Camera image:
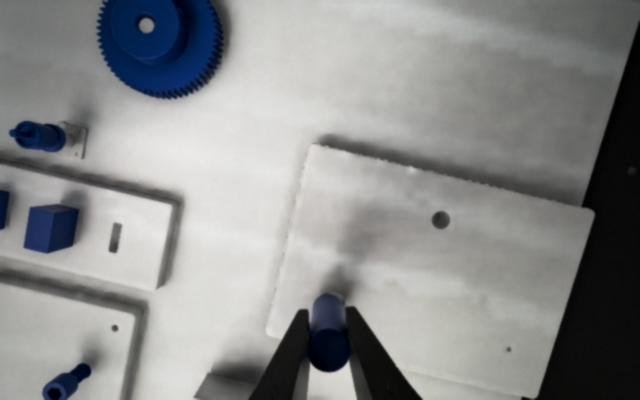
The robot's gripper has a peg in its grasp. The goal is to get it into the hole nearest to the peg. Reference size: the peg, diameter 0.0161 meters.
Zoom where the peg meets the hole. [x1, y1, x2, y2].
[240, 250, 390, 400]
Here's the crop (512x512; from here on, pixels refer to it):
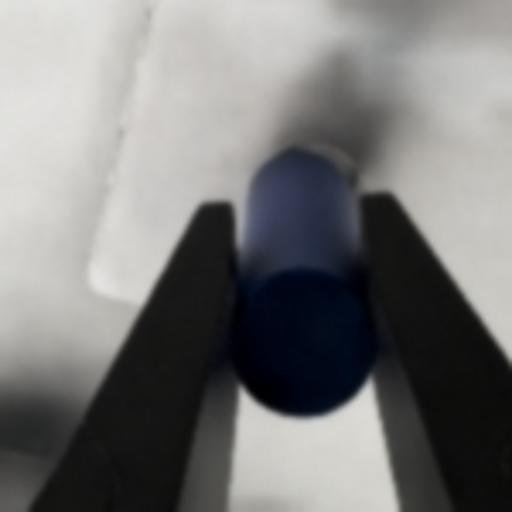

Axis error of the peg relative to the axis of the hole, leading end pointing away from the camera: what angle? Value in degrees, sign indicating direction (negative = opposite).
7

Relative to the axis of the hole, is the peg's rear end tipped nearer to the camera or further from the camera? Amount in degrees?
7 deg nearer

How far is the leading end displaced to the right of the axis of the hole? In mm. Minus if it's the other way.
-2.0

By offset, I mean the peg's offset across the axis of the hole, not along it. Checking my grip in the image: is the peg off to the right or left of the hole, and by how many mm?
Left, 2.0 mm

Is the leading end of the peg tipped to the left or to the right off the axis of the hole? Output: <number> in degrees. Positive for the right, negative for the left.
0
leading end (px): (299, 202)
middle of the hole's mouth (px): (312, 196)
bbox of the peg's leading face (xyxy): [246, 149, 352, 255]
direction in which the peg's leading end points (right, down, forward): [0.02, 0.03, 1.00]
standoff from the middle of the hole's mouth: 2.5 mm
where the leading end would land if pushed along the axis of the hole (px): (299, 195)
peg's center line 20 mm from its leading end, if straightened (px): (299, 265)
